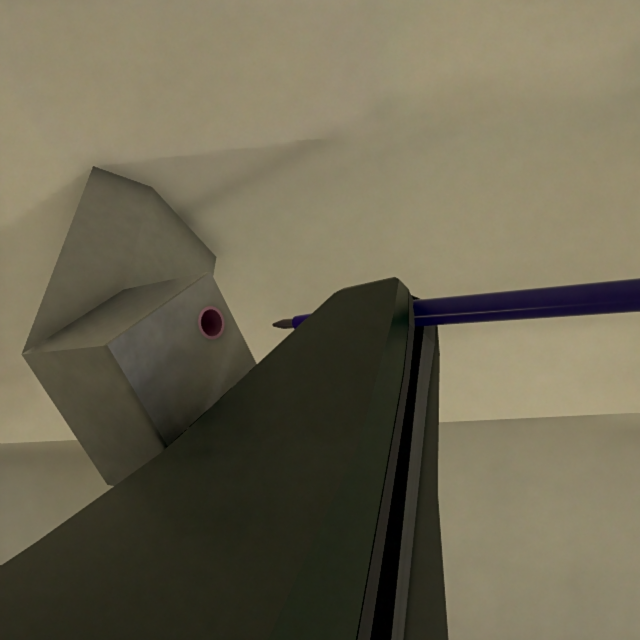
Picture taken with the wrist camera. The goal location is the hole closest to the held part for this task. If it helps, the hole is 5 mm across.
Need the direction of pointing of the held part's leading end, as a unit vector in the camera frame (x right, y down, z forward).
[-0.79, 0.07, 0.62]
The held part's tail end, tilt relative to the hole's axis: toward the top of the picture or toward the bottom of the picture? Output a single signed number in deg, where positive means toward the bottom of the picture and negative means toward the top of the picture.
1
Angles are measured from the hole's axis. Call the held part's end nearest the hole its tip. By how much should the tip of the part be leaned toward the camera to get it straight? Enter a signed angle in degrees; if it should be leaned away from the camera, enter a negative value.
-2°
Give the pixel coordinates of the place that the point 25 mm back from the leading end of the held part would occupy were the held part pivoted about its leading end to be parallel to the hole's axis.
(388, 312)
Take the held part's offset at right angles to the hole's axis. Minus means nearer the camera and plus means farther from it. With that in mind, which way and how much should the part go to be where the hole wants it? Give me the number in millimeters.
-6 mm
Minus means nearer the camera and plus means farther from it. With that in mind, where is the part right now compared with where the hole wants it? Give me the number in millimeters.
+6 mm
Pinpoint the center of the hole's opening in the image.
(211, 322)
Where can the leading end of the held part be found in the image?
(273, 324)
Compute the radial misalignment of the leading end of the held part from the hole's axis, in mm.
7
